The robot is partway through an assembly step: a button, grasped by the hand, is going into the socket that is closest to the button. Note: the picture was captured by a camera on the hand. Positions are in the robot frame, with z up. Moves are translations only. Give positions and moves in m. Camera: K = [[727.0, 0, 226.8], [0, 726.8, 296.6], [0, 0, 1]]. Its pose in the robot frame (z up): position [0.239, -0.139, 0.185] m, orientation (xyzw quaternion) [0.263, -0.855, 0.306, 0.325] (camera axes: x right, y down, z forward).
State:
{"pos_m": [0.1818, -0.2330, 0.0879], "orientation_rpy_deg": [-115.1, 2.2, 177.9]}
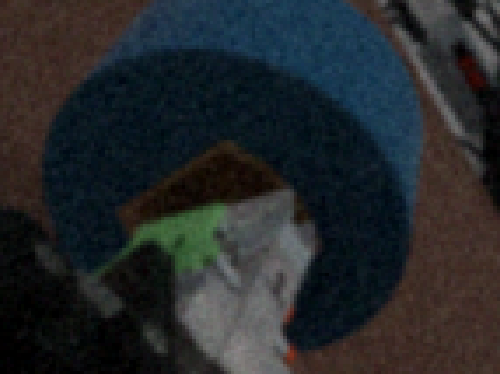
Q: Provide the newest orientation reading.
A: [-115.1, 2.2, 177.9]
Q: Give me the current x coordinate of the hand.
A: 0.1818 m
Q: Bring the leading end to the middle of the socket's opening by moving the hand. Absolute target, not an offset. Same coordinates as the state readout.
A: [0.1795, -0.2416, 0.0743]
